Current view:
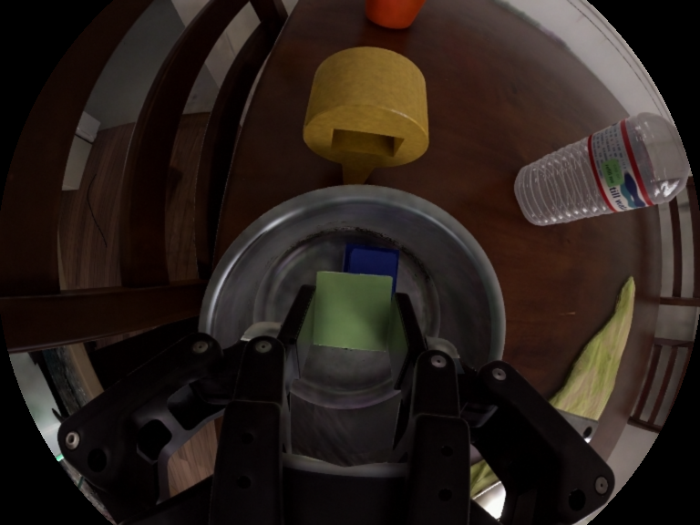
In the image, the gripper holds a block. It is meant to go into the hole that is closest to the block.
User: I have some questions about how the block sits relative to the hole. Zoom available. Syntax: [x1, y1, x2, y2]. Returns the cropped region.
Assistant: [160, 90, 500, 430]
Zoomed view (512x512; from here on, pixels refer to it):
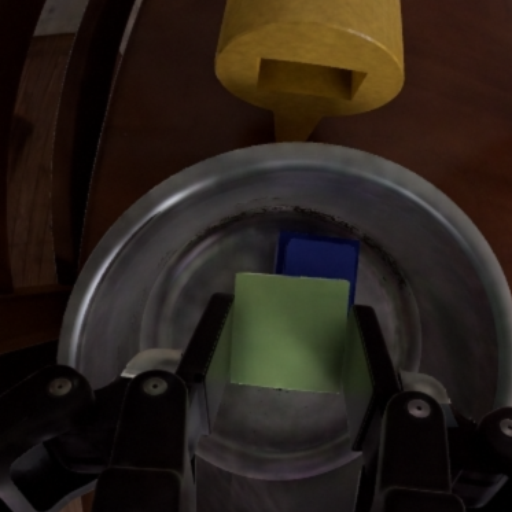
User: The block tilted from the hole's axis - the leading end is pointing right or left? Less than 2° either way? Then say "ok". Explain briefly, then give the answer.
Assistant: Leading end at (294, 276)
30 mm back along its center line: (287, 374)
If it were straight, that would be at (286, 374)
The difference has a component of 1.3 px right
At about 3.28 px/mm, that's 1.3 / 3.28 = 0.4 mm
Its back end leans asin(0.4 / 30) = 1° that way, so its leading end points left
So: ok
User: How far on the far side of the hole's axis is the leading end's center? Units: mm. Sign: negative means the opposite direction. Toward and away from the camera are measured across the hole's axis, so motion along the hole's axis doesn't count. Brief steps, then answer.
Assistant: Leading end at (294, 276), hole at (308, 80)
Gap along the axis ≈ 61.3 mm
Pushed straight in, it lands at (310, 87)
Its miss has a component of 7.2 px away from the camera
Scale that way ≈ 1.46 px/mm
Offset = 7.2 / 1.46 = 4.9 mm
So: +4.9
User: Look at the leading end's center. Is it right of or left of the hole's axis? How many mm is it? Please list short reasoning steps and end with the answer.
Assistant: Leading end at (294, 276), hole at (308, 80)
Gap along the axis ≈ 61.3 mm
Pushed straight in, it lands at (310, 87)
Its miss has a component of 1.9 px right
Scale that way ≈ 3.13 px/mm
Offset = 1.9 / 3.13 = 0.6 mm
So: Right, 0.6 mm
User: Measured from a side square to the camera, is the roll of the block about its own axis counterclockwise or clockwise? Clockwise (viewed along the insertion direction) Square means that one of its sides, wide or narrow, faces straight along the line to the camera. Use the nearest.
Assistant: Counterclockwise
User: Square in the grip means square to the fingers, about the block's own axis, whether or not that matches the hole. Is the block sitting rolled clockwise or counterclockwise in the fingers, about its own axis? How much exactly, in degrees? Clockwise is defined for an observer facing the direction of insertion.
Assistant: Counterclockwise, 6°
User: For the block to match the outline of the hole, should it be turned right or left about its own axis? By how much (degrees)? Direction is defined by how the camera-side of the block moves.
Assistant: Right, 11°
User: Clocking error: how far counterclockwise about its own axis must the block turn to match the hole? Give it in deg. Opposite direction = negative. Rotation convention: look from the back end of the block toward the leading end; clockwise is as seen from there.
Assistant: -11
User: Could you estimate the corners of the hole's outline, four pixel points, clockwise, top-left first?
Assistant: (257, 57), (368, 72), (351, 100), (256, 88)
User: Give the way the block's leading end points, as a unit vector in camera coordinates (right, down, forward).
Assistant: [0.07, -1.00, 0.03]
